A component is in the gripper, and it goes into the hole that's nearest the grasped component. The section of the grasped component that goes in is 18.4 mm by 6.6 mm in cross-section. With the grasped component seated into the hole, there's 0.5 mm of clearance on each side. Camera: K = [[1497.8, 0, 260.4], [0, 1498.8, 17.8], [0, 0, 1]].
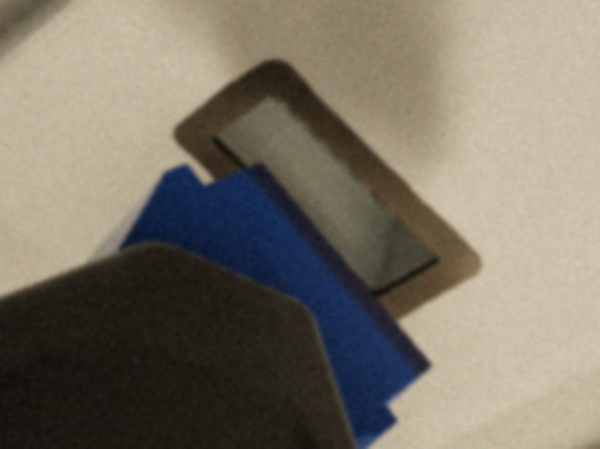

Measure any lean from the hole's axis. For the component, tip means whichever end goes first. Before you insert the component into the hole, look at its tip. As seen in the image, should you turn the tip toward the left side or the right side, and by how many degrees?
The left side, 22.4 degrees
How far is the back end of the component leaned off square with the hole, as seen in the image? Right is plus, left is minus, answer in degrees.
-22.4°
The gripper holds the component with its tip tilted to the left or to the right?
The tip is tilted to the right.
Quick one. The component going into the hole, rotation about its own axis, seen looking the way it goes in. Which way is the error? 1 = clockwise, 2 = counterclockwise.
2
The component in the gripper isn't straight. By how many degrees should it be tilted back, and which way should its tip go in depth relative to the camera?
15.6°, tip toward the camera
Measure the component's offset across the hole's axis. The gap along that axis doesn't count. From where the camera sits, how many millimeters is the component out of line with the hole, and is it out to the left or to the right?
1.2 mm, to the right
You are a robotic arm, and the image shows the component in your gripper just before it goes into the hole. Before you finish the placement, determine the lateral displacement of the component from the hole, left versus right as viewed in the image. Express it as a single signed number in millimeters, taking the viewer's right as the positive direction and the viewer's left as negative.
+1.2 mm
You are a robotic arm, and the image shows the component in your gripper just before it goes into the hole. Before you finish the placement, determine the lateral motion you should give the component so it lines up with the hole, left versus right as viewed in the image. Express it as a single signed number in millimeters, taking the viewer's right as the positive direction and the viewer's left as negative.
-1.2 mm
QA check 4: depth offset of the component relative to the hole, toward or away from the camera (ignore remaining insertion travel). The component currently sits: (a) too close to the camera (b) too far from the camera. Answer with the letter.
a
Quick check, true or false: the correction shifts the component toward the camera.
False
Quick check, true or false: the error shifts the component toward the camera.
True
